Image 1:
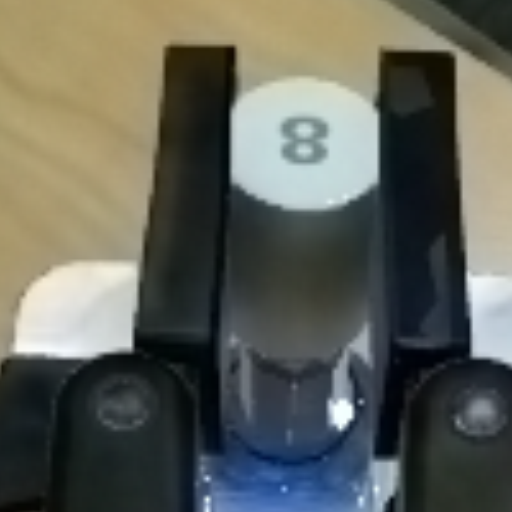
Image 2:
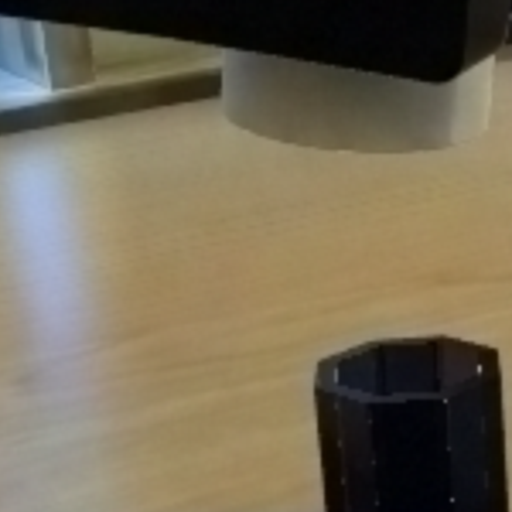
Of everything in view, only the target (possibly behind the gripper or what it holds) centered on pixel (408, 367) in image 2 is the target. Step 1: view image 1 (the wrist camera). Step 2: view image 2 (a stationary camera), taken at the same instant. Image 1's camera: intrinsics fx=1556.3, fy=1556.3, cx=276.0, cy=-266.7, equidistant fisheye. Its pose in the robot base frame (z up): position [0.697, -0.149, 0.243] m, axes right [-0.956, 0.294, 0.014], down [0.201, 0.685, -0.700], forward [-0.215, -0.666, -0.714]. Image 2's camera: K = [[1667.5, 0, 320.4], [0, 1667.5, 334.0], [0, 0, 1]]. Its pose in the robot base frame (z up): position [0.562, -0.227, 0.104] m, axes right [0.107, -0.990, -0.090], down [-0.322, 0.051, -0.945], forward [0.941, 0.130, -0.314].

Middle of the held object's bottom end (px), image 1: (294, 294)
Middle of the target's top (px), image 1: (295, 331)
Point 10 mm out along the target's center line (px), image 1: (297, 299)
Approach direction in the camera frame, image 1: [-0.01, 0.70, 0.71]
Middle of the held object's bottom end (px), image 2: (354, 116)
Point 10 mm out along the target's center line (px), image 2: (397, 227)
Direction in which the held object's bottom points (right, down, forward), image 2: [-0.06, 0.92, 0.39]
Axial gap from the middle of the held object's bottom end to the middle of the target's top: 17 mm
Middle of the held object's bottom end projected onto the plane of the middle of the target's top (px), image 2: (374, 362)
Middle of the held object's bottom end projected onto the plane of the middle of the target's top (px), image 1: (291, 351)
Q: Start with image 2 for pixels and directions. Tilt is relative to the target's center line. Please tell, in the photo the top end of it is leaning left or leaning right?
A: right
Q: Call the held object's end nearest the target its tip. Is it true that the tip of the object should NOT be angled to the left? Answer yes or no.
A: yes
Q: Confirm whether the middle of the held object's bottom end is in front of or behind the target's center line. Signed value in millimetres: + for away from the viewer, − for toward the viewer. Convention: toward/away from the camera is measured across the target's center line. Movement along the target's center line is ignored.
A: 1
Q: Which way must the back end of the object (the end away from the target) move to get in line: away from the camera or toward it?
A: Away from the camera
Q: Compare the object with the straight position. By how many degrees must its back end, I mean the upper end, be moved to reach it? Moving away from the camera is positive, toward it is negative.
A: +5°
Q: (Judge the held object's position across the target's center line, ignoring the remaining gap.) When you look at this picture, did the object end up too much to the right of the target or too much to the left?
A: left
